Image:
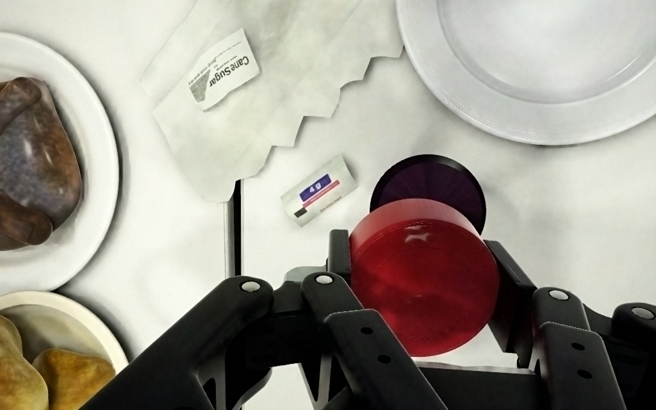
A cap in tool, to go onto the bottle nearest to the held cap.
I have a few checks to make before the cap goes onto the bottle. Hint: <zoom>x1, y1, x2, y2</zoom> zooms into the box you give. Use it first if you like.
<zoom>240, 40, 570, 370</zoom>
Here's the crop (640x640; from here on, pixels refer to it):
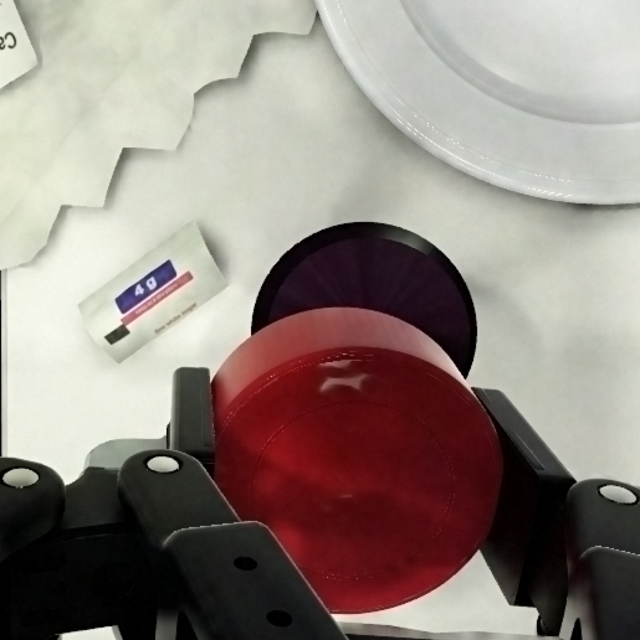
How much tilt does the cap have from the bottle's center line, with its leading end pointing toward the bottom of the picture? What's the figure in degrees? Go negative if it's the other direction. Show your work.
Leading end at (333, 434)
20 mm back along its center line: (350, 490)
If it were straight, that would be at (340, 459)
The difference has a component of 32.6 px toward the bottom of the picture
At about 6.13 px/mm, that's 32.6 / 6.13 = 5.3 mm
Its back end leans asin(5.3 / 20) = 15° that way, so its leading end points toward the top of the picture
So: -15
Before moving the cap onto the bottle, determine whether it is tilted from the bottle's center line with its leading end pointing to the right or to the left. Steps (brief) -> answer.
Leading end at (333, 434)
20 mm back along its center line: (350, 490)
If it were straight, that would be at (340, 459)
The difference has a component of 10.7 px to the right
At about 6.34 px/mm, that's 10.7 / 6.34 = 1.7 mm
Its back end leans asin(1.7 / 20) = 5° that way, so its leading end points to the left
So: left
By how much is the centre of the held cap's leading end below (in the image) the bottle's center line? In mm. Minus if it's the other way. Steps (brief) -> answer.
Leading end at (333, 434), bottle at (366, 337)
Gap along the axis ≈ 27.6 mm
Pushed straight on, it lands at (326, 409)
Its miss has a component of 73.2 px toward the bottom of the picture
Scale that way ≈ 4.68 px/mm
Offset = 73.2 / 4.68 = 15.6 mm
So: 15.6
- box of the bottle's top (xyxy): [267, 237, 470, 435]
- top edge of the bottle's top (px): (368, 236)
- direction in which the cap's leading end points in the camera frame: [0.04, -0.33, 0.94]
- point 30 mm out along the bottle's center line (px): (382, 351)
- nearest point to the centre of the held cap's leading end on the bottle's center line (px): (380, 350)
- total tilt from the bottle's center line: 16 degrees
